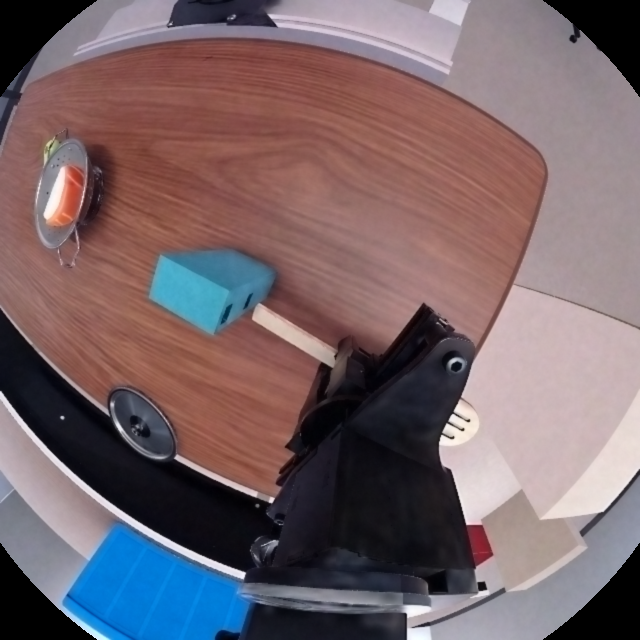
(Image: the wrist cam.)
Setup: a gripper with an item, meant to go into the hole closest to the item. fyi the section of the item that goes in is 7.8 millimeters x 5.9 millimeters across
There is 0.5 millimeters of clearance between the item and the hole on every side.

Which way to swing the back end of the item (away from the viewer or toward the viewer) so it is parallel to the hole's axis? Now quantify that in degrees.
1° toward
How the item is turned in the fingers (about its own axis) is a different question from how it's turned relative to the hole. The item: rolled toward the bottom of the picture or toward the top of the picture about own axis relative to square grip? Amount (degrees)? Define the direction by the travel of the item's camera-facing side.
Unclear from this view: somewhere between 11° up and 19° down. I'd look again from closer, or from another side.
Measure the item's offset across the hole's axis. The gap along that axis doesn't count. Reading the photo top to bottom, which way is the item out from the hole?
Toward the bottom
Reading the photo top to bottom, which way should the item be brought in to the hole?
Toward the top
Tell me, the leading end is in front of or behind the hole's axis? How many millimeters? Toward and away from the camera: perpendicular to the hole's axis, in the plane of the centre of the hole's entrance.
Can't tell exactly from this view: somewhere between 7 mm in front and 3 mm behind. A closer look or another angle would help.
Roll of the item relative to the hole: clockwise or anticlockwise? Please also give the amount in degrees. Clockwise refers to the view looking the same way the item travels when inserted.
Can't tell exactly from this view: somewhere between 10° clockwise and 20° anticlockwise. A closer look or another angle would help.
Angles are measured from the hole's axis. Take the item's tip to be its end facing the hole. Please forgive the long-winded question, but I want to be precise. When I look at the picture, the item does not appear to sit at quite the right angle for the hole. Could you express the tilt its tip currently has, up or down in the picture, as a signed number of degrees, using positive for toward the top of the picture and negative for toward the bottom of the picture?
+4°
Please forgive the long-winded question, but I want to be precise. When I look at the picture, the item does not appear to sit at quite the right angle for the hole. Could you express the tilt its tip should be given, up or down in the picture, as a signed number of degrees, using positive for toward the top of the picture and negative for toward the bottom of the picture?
-4°
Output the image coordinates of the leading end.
(254, 310)
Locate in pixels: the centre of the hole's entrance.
(248, 301)
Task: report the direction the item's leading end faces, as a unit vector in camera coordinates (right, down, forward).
[-0.86, -0.51, -0.05]
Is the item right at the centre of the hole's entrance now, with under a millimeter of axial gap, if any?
No
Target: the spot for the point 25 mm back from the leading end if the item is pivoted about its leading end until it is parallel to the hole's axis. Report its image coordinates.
(300, 333)
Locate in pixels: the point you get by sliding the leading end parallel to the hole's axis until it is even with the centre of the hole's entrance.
(243, 304)
